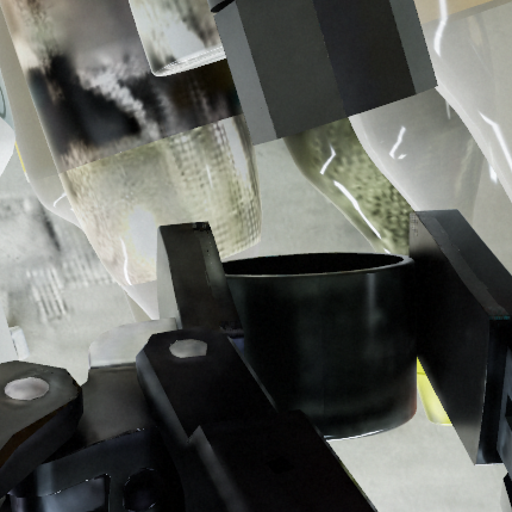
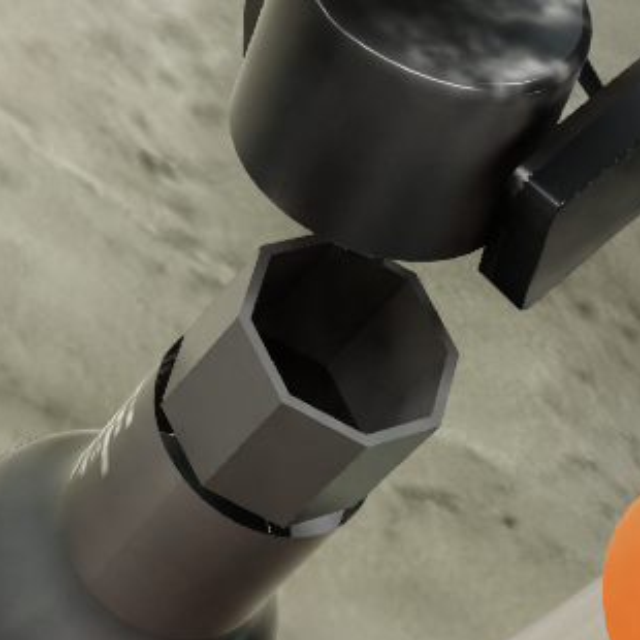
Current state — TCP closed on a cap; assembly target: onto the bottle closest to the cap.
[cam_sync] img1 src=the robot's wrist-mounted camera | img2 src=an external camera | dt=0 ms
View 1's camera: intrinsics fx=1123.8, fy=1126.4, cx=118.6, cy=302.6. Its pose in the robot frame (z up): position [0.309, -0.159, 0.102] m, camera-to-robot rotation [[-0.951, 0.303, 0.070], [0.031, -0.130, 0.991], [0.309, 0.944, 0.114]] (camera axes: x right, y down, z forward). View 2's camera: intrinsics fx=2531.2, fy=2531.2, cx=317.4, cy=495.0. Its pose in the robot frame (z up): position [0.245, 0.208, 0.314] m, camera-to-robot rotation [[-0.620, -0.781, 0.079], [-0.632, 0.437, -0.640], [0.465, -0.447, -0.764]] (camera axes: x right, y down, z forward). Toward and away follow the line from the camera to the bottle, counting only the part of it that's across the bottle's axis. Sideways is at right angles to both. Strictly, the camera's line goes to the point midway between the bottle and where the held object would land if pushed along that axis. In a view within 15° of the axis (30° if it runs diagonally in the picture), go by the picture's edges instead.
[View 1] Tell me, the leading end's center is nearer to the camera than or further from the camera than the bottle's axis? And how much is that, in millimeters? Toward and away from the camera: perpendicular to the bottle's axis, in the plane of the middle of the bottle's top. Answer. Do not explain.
3.4 mm nearer
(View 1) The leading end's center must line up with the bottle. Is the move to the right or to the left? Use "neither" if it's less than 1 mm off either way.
Right
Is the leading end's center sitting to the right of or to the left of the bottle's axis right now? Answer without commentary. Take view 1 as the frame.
Left
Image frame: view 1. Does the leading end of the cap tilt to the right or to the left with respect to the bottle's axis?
Right
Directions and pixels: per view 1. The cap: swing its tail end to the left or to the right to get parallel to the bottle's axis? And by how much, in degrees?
14° right
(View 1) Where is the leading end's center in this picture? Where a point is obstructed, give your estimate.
(303, 262)
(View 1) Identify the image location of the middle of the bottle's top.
(343, 116)
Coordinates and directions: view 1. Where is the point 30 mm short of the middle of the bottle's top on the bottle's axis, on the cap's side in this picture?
(399, 303)
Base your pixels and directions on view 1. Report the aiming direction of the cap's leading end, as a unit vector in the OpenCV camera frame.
[-0.07, -0.99, -0.13]
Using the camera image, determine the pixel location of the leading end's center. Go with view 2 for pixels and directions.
(374, 151)
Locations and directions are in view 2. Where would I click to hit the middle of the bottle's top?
(351, 334)
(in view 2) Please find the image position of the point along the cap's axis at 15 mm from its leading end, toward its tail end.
(419, 47)
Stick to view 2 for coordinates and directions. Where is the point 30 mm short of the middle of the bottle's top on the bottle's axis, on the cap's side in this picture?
(488, 191)
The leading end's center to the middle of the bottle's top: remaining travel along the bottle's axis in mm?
19.1 mm
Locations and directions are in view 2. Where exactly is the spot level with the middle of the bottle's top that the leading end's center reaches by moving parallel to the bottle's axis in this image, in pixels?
(293, 244)
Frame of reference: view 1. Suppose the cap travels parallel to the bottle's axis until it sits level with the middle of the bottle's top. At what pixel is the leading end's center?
(266, 142)
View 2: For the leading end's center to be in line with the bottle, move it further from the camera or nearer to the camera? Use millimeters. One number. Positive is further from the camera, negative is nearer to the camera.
-4.3
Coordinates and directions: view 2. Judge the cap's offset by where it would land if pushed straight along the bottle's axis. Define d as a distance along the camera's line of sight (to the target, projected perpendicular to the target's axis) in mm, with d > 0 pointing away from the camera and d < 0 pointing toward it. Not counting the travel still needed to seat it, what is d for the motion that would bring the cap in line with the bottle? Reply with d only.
-4.3
